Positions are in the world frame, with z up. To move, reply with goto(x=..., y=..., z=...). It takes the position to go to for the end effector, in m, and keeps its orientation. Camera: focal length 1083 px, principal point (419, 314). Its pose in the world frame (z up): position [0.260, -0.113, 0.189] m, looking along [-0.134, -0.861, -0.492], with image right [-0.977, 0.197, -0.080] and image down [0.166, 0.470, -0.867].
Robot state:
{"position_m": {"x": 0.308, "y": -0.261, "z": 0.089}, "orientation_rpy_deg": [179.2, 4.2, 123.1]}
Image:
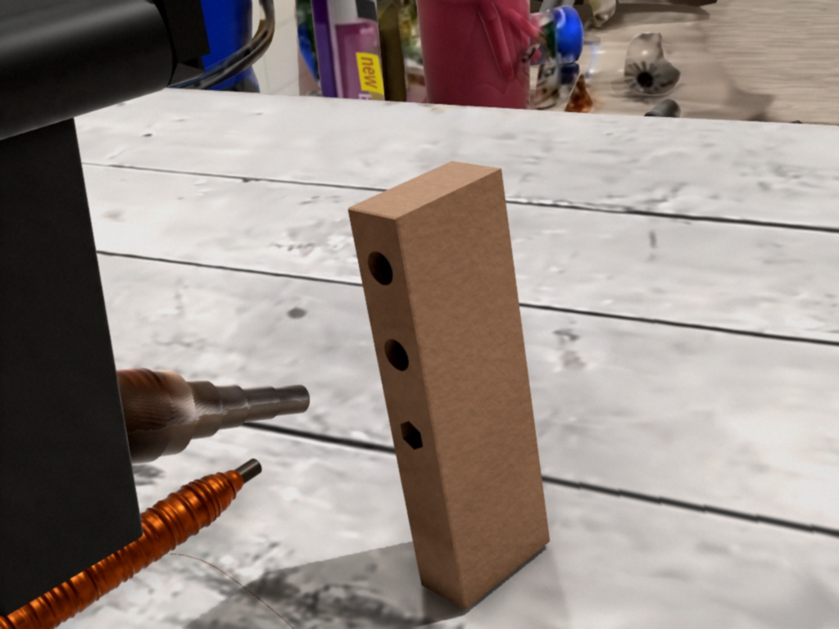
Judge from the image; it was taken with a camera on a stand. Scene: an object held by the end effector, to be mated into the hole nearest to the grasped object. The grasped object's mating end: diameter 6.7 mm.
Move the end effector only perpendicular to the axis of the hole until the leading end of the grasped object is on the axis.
goto(x=0.308, y=-0.261, z=0.086)
